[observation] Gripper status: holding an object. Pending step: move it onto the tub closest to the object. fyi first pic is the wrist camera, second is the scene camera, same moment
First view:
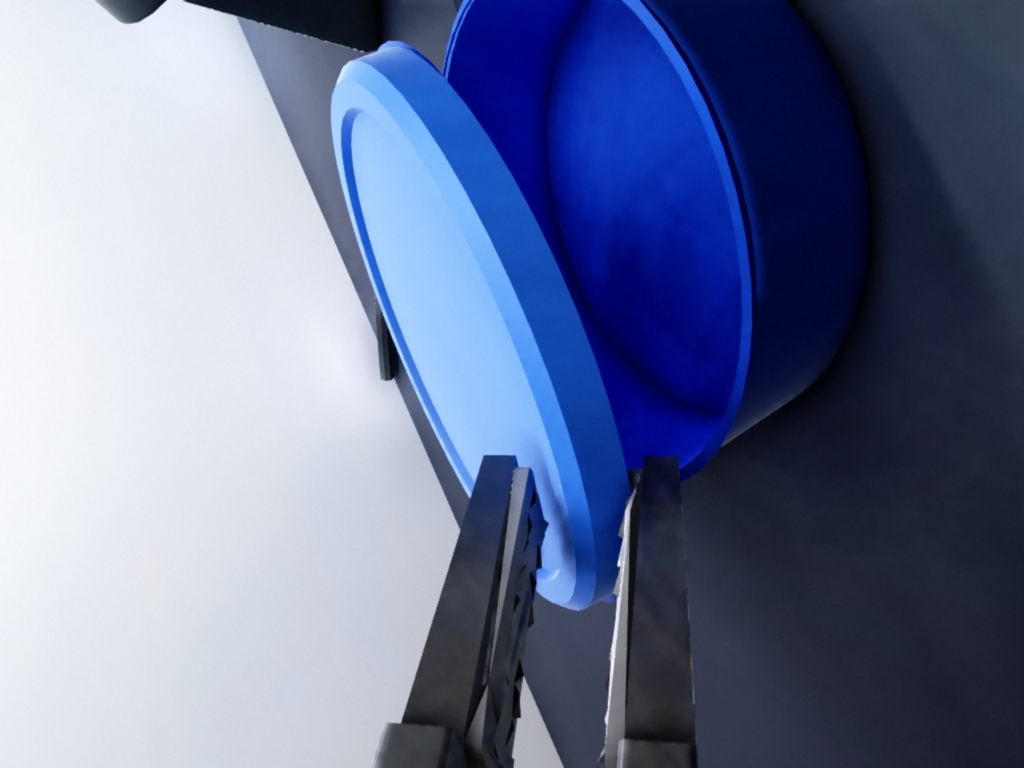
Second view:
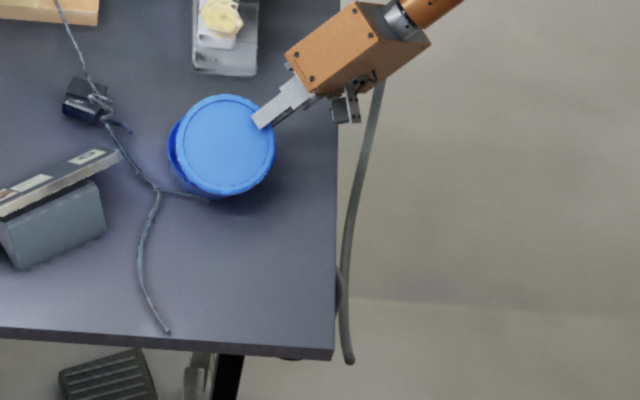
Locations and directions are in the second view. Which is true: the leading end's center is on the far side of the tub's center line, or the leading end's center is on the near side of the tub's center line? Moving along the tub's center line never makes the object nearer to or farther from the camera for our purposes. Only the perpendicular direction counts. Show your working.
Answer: The second view: leading end at (225, 145), tub at (213, 147)
The first view: leading end at (488, 333), tub at (564, 231)
Let g be the gap along the axis, d the offset away from the second view's camera, and s the offset to the right in the second view
s ≈ 11.1 mm
In the second view it looks 3.0 mm out along the axis: 0.52 g + 0.86 d = 3.0
In the first view it looks 16.8 mm out along the axis: 0.87 g - 0.48 d - 0.12 s = 16.8
Solving: g = 17.1 mm, d = -6.8 mm
So: Near side

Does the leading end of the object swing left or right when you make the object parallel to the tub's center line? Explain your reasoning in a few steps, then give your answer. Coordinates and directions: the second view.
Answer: Leading end at (225, 145)
10 mm back along its center line: (226, 142)
If it were straight, that would be at (226, 140)
The difference has a component of 0.3 px right
At about 1.06 px/mm, that's 0.3 / 1.06 = 0.3 mm
Its back end leans asin(0.3 / 10) = 2° that way, so its leading end points left
So: Right

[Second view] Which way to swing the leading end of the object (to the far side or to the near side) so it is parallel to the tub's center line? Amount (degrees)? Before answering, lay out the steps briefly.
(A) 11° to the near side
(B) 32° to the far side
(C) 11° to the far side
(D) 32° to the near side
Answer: Leading end at (225, 145)
10 mm back along its center line: (226, 142)
If it were straight, that would be at (226, 140)
The difference has a component of 1.7 px to the near side
At about 0.91 px/mm, that's 1.7 / 0.91 = 1.9 mm
Its back end leans asin(1.9 / 10) = 11° that way, so its leading end points to the far side
So: A
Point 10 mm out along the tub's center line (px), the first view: (513, 246)
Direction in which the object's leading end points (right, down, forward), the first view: [0.89, -0.38, 0.23]
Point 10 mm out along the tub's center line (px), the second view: (214, 141)
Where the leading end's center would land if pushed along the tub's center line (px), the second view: (223, 155)
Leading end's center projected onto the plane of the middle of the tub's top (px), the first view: (573, 304)
